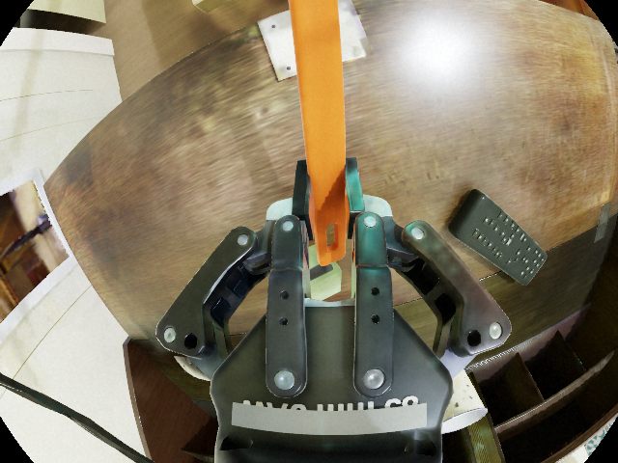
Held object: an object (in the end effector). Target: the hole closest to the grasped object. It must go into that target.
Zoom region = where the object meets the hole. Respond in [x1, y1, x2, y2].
[280, 190, 390, 300]
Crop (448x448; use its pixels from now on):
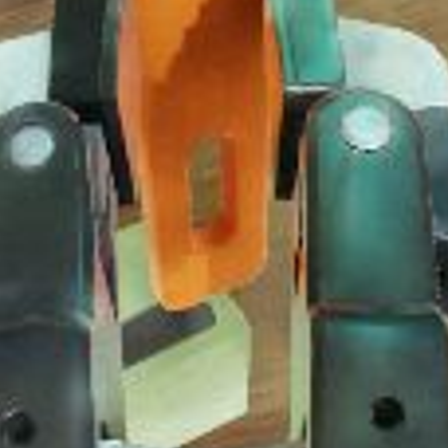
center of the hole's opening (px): (146, 333)
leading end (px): (210, 285)
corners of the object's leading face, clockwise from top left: (156, 293), (247, 253), (263, 277), (171, 318)
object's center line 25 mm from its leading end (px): (205, 195)
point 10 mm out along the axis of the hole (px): (143, 311)
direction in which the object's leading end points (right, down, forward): [0.10, 0.66, 0.75]
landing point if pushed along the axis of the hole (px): (211, 329)
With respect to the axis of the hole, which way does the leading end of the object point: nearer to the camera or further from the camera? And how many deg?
8° nearer
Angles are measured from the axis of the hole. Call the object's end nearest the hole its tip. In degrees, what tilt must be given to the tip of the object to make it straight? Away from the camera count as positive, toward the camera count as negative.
+8°
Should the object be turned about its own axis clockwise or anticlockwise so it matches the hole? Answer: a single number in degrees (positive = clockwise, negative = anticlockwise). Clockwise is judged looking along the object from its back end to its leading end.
-1
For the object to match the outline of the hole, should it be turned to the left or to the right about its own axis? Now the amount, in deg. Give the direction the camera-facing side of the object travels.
1° right
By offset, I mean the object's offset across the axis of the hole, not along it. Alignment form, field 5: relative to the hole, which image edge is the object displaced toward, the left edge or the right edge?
Right edge
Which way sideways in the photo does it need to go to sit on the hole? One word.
left
